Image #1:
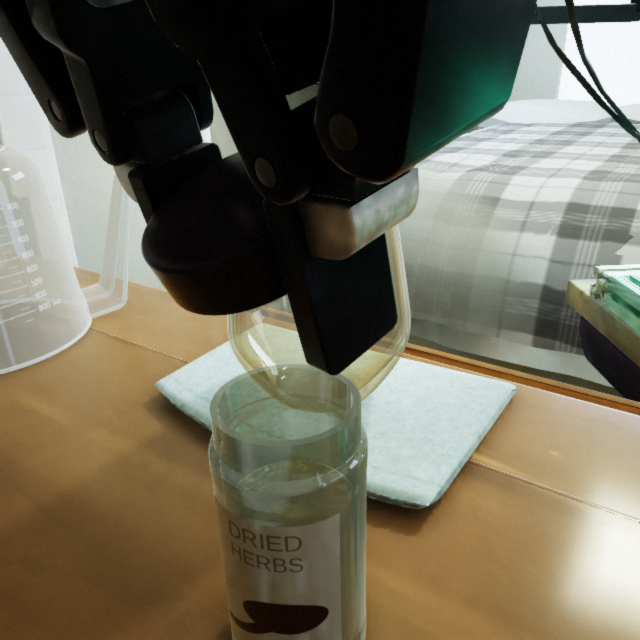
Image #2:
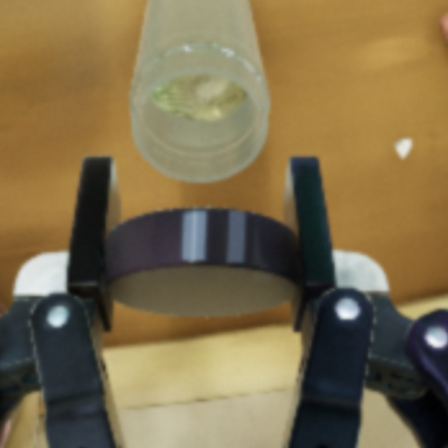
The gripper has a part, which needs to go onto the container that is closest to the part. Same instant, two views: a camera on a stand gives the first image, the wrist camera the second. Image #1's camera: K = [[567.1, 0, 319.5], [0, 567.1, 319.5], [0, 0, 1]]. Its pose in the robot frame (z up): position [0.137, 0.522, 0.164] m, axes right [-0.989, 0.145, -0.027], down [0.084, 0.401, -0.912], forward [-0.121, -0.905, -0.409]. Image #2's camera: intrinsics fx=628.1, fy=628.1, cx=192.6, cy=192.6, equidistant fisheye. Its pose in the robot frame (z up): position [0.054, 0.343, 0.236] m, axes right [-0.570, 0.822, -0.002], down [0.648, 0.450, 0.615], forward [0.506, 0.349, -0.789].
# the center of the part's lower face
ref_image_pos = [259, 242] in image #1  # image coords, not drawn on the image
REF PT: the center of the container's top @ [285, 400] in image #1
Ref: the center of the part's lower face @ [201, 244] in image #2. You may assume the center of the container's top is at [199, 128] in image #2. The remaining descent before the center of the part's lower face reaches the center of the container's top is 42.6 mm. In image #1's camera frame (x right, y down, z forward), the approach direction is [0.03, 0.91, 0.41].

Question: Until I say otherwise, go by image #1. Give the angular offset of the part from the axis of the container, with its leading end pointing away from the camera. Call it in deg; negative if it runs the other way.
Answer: +17
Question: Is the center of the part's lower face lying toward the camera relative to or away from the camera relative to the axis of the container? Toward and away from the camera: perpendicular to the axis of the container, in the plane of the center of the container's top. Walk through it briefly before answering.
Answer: Image #1: leading end at [259, 242], container at [285, 400]
Image #2: leading end at [201, 244], container at [199, 128]
Let g be the gap along the axis, d the offset away from image #1's camera, and s the offset to the right in image #1
s ≈ -3.8 mm
In image #1 it looks 34.5 mm out along the axis: 0.85 g + 0.53 d + 0.01 s = 34.5
In image #2 it looks 26.8 mm out along the axis: 0.53 g - 0.52 d - 0.67 s = 26.8
Solving: g = 42.6 mm, d = -3.2 mm
Answer: Toward
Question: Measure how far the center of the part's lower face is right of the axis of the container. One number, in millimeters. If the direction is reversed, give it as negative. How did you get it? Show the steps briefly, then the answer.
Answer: Leading end at [259, 242], container at [285, 400]
Gap along the axis ≈ 42.6 mm
Pushed straight on, it lands at [271, 408]
Its miss has a component of 15.2 px left
Scale that way ≈ 3.97 px/mm
Offset = 15.2 / 3.97 = 3.8 mm
Answer: -3.8
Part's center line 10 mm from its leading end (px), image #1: [238, 206]
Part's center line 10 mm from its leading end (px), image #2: [201, 286]
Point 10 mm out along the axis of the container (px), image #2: [199, 147]
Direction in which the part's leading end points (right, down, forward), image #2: [0.01, -0.91, 0.42]
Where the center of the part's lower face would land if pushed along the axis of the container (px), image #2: [200, 142]
